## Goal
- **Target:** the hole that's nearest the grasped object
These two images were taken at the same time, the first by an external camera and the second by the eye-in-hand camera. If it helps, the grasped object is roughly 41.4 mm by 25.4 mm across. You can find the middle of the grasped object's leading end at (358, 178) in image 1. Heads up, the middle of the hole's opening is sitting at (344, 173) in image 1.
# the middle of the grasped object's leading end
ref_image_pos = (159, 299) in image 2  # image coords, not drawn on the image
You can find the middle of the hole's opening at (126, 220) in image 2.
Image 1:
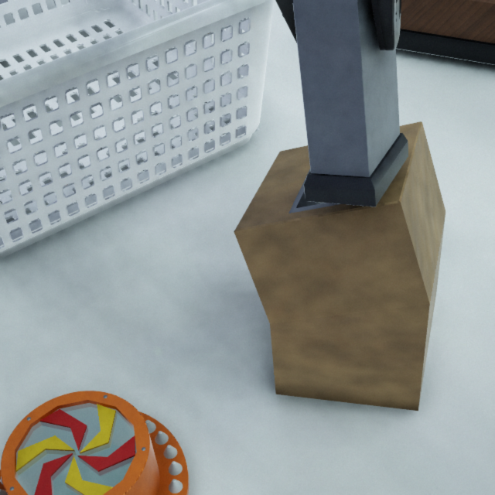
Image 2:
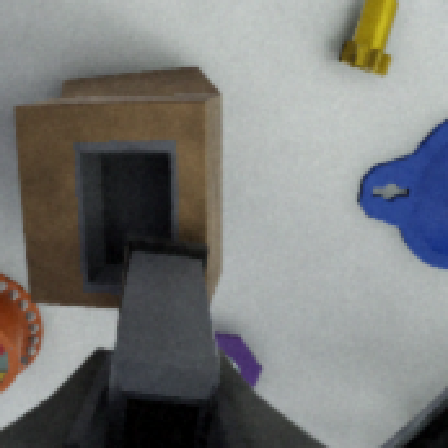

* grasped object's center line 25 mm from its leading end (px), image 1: (353, 112)
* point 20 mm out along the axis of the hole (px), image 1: (330, 127)
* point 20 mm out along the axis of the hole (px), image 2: (109, 237)
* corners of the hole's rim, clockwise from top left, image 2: (80, 151), (170, 151), (172, 288), (88, 283)
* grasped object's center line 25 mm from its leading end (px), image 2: (158, 331)
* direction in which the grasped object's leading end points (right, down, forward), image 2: [0.02, -0.32, 0.95]
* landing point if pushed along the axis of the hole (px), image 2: (164, 291)
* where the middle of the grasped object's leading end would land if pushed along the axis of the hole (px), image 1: (364, 197)

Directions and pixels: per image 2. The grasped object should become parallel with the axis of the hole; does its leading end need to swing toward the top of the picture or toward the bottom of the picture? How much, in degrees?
1 deg up

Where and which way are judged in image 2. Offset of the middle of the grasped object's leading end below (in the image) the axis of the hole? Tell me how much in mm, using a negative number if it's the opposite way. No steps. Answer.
24

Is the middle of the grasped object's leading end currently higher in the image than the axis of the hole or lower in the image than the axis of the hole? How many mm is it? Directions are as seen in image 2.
24 mm lower

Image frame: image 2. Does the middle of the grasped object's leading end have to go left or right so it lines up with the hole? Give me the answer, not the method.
left

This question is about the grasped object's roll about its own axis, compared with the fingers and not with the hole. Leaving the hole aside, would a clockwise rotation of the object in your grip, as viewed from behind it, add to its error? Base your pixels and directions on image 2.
Yes

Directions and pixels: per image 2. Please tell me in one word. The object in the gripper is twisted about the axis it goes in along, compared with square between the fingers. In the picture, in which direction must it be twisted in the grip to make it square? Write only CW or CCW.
CCW

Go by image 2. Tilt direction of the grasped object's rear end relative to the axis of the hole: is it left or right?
right

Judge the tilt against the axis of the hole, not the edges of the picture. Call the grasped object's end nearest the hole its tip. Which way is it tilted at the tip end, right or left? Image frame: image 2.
left

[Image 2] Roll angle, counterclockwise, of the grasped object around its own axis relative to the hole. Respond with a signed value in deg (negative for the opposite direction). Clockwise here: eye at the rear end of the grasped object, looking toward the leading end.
-8

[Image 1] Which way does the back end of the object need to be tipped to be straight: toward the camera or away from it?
The back end needs to be tipped away from the camera.

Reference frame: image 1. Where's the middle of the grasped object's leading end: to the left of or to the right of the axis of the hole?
right

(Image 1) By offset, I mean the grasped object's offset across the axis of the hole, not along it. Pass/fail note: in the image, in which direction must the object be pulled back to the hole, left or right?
Left
